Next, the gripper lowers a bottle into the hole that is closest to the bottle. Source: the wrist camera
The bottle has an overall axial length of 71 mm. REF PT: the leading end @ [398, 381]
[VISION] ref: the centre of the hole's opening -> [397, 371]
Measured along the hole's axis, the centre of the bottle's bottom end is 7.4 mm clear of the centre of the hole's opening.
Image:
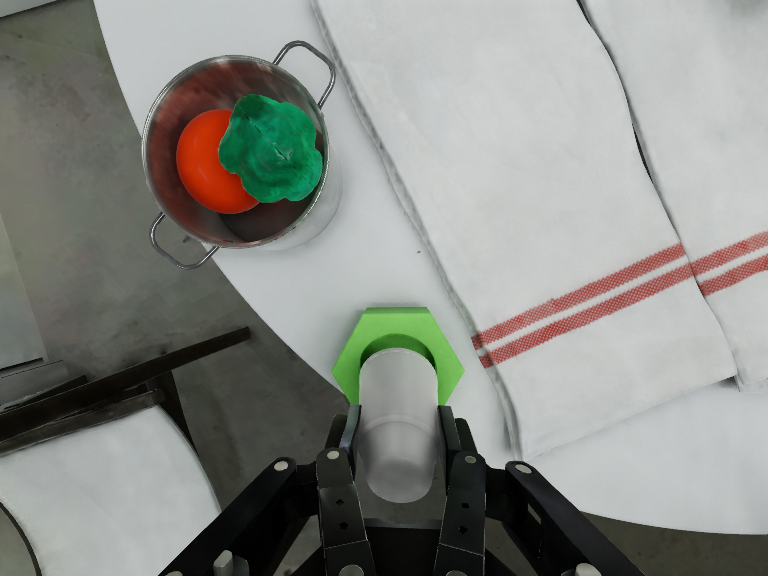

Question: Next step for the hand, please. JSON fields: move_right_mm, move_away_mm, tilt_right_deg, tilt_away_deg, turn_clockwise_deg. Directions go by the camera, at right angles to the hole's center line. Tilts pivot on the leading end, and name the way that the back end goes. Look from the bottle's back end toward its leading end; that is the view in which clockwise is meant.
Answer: {"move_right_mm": -0.2, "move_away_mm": -3.7, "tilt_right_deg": 1, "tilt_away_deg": -15, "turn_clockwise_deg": 0}
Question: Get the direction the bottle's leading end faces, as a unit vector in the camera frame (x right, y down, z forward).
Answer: [0.03, -0.32, 0.95]
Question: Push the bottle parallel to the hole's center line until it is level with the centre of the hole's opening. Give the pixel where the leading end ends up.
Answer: [398, 377]
